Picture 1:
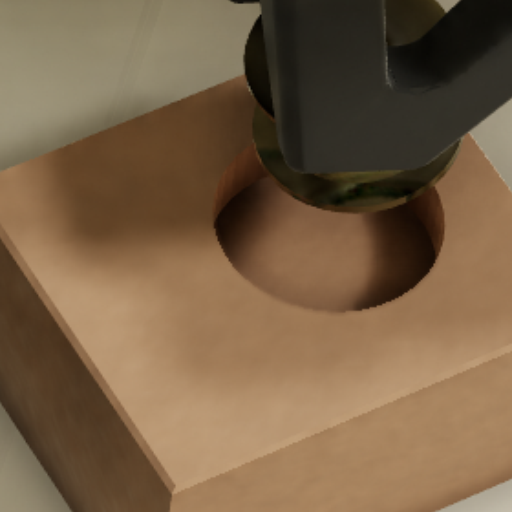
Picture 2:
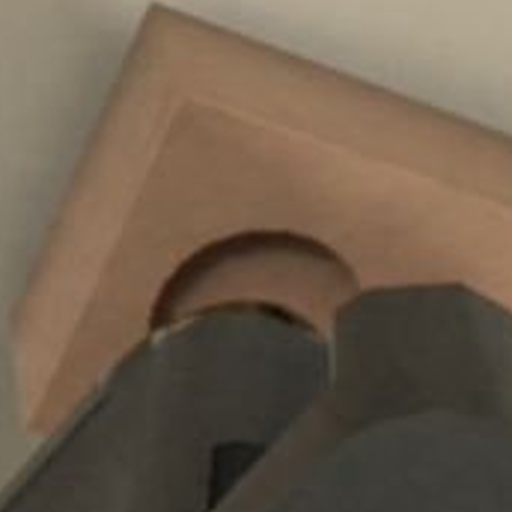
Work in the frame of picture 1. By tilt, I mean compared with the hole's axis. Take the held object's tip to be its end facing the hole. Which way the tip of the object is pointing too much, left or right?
It points too much to the right.

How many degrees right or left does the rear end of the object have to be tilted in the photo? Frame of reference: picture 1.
9.5° right.

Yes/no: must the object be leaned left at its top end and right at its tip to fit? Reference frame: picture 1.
no

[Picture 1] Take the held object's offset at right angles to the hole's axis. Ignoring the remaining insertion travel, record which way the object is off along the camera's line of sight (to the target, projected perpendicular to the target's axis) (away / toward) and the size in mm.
Away, 4.2 mm

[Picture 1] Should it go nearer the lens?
Yes

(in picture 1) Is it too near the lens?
No

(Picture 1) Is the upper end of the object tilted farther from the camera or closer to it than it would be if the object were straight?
closer

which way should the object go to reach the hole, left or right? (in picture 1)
left

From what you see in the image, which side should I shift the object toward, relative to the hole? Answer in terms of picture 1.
The left
